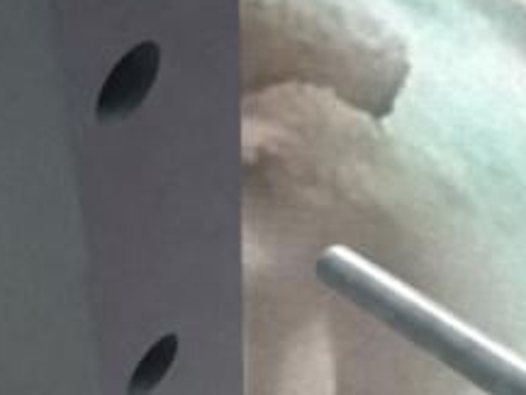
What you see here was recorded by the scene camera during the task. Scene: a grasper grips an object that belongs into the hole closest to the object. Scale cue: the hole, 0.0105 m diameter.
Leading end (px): [324, 259]
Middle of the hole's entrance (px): [128, 85]
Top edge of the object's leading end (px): [336, 240]
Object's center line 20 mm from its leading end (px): [482, 360]
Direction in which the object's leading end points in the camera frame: [-0.80, -0.48, 0.36]

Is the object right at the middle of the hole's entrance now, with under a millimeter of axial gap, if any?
No
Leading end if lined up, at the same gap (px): [327, 210]
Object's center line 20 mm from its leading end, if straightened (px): [482, 361]

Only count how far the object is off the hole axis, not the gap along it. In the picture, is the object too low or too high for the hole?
It's too low in the picture.

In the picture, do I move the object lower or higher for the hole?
Move it higher in the picture.

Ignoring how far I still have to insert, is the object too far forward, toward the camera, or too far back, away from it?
It's too far back.

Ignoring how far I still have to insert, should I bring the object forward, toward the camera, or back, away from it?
I should bring it forward.
